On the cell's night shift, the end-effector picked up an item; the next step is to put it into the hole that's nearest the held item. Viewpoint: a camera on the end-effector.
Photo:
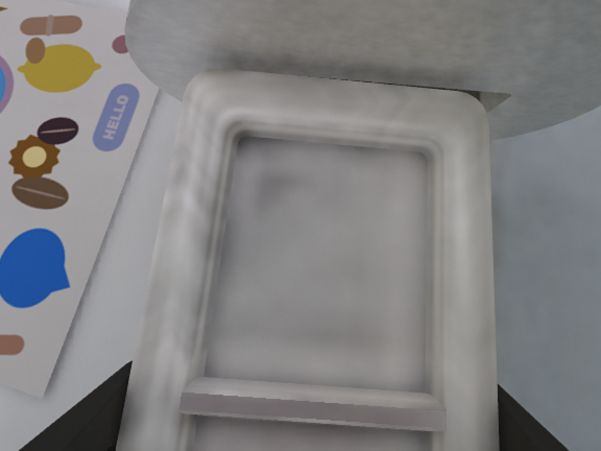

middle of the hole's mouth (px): [367, 97]
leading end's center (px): [337, 95]
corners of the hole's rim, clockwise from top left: [231, 69], [514, 94], [477, 119], [246, 100]
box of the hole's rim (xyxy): [231, 69, 514, 119]
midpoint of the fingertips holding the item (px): [313, 390]
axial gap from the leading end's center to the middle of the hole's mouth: 0.004 m
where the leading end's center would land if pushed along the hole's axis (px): [338, 81]
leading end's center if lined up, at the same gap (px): [367, 110]

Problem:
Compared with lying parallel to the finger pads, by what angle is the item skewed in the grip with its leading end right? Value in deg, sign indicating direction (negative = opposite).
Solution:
1

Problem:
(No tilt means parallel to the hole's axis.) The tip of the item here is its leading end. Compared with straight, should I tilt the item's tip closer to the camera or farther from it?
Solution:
Closer to the camera.

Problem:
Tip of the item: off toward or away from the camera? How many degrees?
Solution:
Away, 3°

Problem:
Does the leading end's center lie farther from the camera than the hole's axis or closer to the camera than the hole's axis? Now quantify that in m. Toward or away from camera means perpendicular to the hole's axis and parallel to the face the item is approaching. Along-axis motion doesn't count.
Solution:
0.012 m closer

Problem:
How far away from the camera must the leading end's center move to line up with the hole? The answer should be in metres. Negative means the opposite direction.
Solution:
0.012
